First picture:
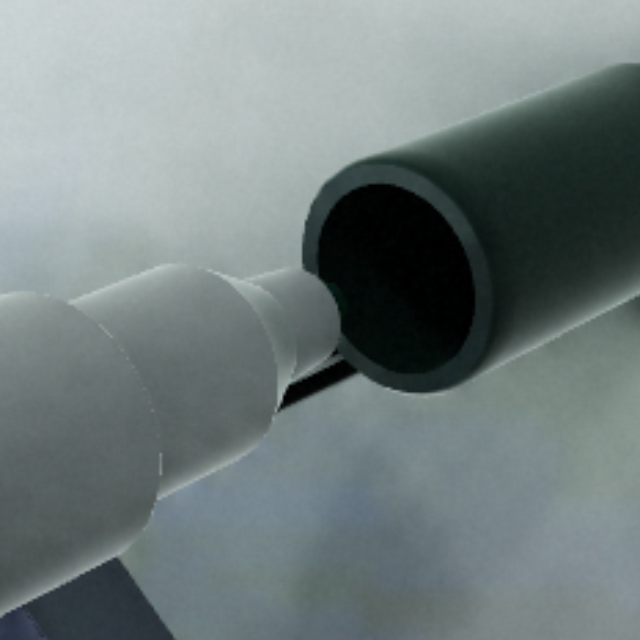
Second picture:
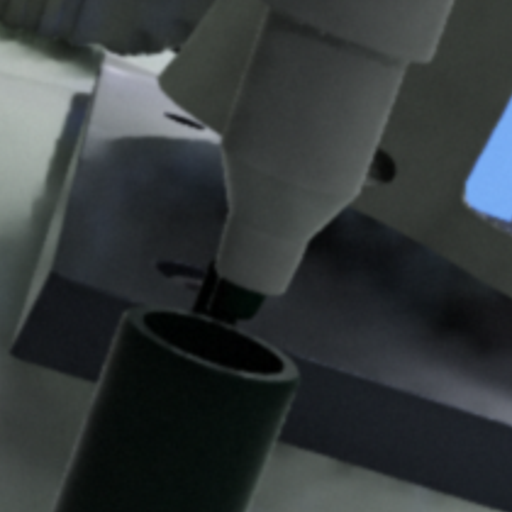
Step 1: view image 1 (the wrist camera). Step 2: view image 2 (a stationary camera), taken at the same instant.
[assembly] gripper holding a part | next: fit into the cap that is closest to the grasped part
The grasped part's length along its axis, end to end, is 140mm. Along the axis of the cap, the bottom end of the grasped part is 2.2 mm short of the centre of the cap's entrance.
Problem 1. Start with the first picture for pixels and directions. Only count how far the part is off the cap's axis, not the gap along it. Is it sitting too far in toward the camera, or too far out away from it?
Too far out away from it
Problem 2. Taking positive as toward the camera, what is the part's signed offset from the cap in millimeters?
-4.1 mm
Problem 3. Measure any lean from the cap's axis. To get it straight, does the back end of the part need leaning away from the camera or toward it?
Away from the camera
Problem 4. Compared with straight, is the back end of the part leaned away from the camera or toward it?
Toward the camera
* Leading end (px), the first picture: [334, 300]
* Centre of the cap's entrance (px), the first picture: [394, 279]
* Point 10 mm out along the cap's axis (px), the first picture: [303, 320]
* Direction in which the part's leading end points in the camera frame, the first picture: [0.63, -0.25, 0.74]
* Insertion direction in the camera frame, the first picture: [0.68, -0.27, 0.68]
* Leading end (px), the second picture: [236, 317]
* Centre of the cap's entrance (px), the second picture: [214, 343]
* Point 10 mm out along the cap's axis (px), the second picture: [250, 246]
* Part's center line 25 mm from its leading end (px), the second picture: [323, 76]
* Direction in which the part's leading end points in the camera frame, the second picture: [-0.38, 0.88, 0.27]
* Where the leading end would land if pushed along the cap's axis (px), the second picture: [228, 337]
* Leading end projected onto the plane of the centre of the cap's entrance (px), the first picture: [354, 292]
